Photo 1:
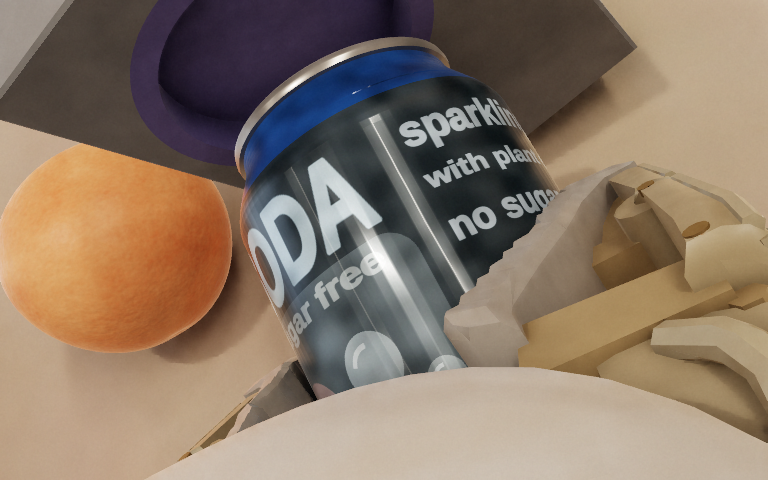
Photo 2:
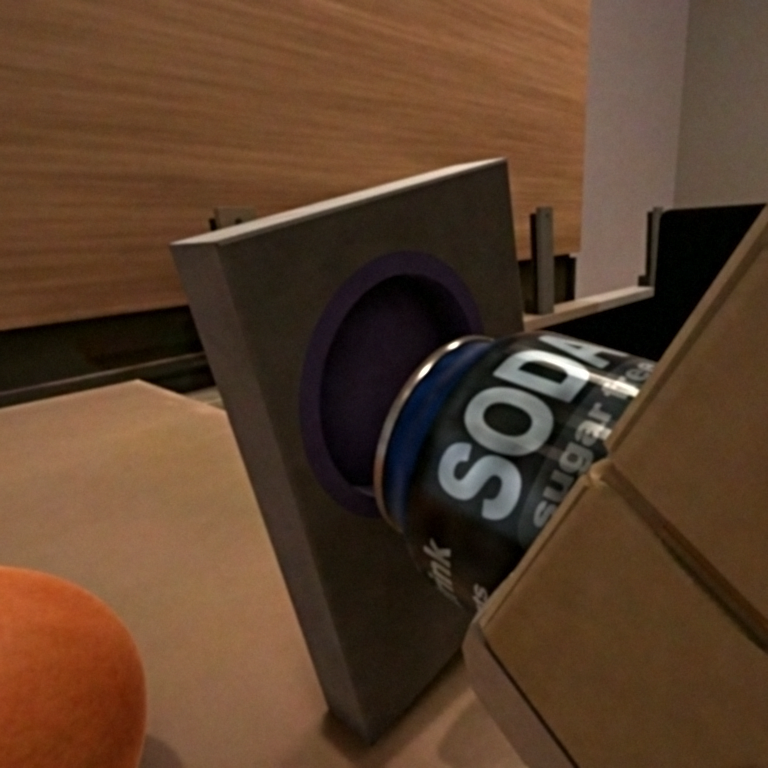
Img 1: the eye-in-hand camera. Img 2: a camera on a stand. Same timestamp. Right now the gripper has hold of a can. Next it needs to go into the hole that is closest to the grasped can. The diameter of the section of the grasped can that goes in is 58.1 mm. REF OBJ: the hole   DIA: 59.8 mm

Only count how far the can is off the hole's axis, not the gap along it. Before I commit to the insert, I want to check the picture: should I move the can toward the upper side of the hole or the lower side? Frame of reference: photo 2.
Move it toward the upper side in the picture.
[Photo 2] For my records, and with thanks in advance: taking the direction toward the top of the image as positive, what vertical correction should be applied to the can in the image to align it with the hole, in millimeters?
+9.9 mm
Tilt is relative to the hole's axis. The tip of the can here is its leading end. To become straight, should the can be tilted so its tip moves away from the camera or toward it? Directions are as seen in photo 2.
It should be tilted so its tip moves away from the camera.
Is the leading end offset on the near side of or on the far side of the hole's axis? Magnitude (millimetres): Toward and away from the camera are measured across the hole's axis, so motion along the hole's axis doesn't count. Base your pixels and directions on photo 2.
far side, 6.7 mm
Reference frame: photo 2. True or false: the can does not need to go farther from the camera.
True
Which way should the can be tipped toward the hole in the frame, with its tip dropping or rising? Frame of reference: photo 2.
dropping
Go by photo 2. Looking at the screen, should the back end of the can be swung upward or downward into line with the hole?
upward
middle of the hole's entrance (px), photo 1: [291, 63]
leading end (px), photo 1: [343, 116]
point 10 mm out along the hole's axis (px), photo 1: [306, 94]
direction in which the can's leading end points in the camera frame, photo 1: [-0.44, -0.85, 0.30]
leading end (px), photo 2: [449, 436]
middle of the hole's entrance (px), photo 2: [408, 387]
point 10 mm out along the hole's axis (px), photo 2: [437, 393]
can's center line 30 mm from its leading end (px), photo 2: [551, 486]
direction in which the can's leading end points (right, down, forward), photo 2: [-0.69, -0.31, 0.66]
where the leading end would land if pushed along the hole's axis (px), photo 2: [415, 427]
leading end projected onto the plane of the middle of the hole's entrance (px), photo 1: [325, 81]
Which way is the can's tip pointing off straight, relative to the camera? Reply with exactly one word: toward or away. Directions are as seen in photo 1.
toward
